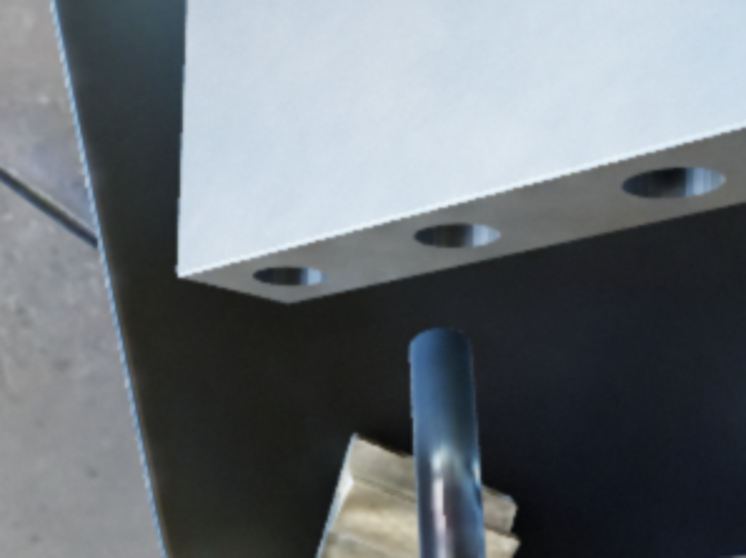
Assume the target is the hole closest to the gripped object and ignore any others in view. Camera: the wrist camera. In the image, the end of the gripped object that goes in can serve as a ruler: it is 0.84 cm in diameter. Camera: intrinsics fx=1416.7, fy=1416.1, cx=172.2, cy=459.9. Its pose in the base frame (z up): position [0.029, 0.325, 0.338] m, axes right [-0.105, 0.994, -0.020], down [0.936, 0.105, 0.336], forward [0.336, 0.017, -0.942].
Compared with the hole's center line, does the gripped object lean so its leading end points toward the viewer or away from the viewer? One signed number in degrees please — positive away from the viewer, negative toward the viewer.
25
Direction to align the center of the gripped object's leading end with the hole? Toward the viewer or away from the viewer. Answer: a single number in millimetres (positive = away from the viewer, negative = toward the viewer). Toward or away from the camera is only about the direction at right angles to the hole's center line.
1.7
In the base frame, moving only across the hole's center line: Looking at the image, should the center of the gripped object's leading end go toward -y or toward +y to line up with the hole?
+y
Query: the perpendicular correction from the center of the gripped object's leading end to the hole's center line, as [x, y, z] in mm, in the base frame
[0.4, 2.4, -1.1]
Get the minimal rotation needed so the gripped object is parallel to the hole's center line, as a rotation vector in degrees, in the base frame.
[-2, 25, 1]
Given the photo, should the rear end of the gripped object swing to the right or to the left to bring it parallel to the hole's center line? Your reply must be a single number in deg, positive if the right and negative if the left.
-3
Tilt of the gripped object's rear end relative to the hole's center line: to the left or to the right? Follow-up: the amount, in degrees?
right, 3°
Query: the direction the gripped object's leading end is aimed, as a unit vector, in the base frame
[-0.62, -0.03, -0.78]
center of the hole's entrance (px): (456, 236)
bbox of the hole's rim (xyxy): [413, 223, 500, 247]
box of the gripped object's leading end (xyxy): [409, 326, 470, 362]
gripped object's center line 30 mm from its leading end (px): (451, 533)
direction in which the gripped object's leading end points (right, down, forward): [0.05, -0.85, 0.53]
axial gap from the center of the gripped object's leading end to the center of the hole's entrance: 16.0 mm
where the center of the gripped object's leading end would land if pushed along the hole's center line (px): (441, 233)
